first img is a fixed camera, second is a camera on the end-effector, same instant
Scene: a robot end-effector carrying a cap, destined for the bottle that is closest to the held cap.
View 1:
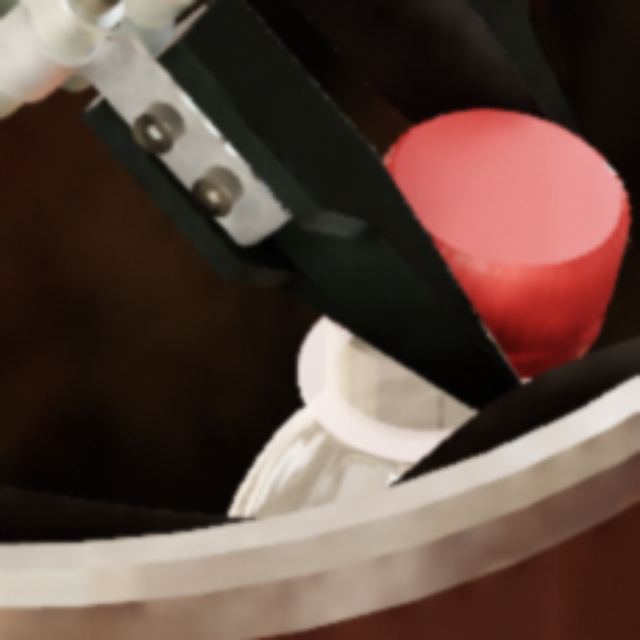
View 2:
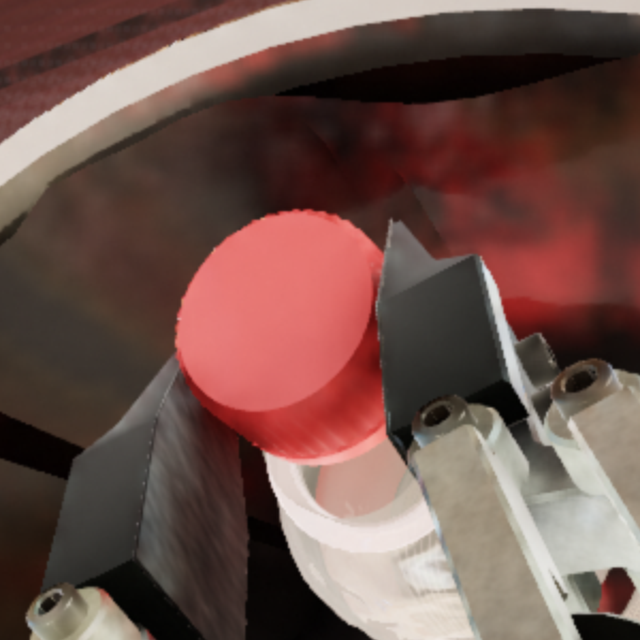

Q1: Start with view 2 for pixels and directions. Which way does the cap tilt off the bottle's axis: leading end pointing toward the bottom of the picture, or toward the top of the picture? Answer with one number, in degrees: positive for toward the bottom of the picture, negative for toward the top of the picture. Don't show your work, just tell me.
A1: 8
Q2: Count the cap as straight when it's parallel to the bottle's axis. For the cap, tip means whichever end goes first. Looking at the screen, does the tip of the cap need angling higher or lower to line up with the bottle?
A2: Higher
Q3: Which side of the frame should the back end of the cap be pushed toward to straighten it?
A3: Right
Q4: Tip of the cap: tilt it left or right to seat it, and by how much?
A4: Left by 5°
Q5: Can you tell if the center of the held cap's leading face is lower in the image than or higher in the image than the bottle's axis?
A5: higher
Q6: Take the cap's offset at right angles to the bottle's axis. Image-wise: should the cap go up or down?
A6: Down
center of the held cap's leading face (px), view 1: (479, 292)
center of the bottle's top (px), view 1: (427, 365)
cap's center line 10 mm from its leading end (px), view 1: (495, 232)
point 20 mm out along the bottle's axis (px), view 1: (430, 245)
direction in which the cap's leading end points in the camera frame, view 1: [-0.09, 0.69, 0.72]
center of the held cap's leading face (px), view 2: (327, 359)
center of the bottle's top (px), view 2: (366, 442)
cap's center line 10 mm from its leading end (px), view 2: (297, 332)
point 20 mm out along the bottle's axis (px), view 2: (323, 415)
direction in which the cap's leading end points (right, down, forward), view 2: [0.42, 0.39, 0.82]
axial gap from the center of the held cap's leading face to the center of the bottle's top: 17.6 mm
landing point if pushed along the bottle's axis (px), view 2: (364, 387)
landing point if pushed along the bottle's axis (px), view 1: (475, 398)
